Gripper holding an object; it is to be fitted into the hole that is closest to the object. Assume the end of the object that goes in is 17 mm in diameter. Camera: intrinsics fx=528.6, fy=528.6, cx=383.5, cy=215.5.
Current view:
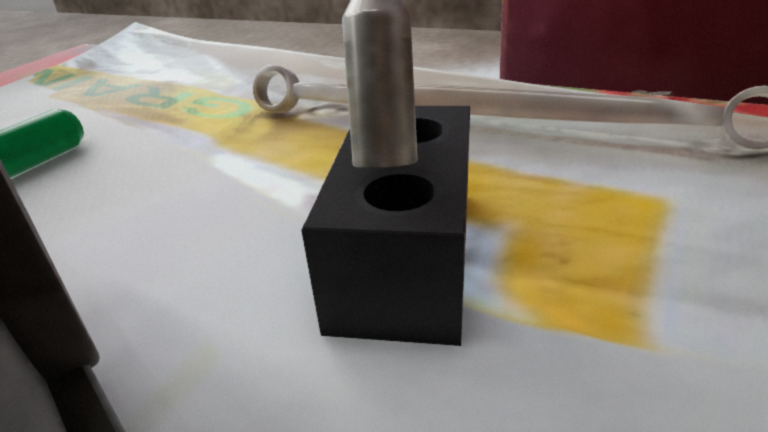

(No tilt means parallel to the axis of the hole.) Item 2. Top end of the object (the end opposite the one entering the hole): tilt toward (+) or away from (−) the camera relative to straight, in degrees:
-22°
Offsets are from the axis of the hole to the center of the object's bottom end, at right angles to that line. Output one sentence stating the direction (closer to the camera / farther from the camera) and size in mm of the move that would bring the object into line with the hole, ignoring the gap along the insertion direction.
Move it 4.6 mm closer to the camera.
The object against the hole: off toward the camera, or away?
away
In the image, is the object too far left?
Yes
